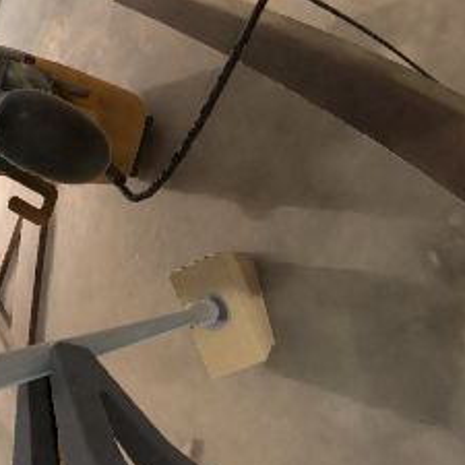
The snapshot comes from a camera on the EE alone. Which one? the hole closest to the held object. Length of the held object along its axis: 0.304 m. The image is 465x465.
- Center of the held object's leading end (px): [208, 311]
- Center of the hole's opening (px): [212, 312]
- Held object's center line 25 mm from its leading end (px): [198, 312]
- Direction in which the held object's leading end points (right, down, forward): [0.35, 0.08, 0.93]
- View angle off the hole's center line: 12.1 degrees

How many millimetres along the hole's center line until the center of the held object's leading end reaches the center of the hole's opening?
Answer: Unclear when looking along the axis: about 0 to 27 mm. A look from the side would settle it.
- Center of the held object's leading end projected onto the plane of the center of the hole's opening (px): [209, 310]

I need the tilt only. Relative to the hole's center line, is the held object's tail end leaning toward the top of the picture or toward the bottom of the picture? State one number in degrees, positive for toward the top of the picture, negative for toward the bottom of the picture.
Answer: 3.9

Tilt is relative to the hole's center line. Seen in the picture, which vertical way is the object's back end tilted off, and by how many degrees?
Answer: Up, 3.9°

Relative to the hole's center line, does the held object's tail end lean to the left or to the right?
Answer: Left

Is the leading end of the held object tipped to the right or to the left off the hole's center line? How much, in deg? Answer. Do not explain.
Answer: 1.8 degrees right
